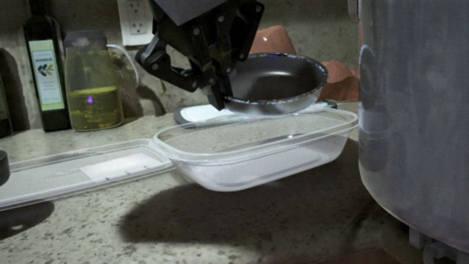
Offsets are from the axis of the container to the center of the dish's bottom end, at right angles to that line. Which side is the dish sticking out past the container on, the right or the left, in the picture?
right
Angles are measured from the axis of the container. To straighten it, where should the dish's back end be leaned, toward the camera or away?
It should be leaned away from the camera.
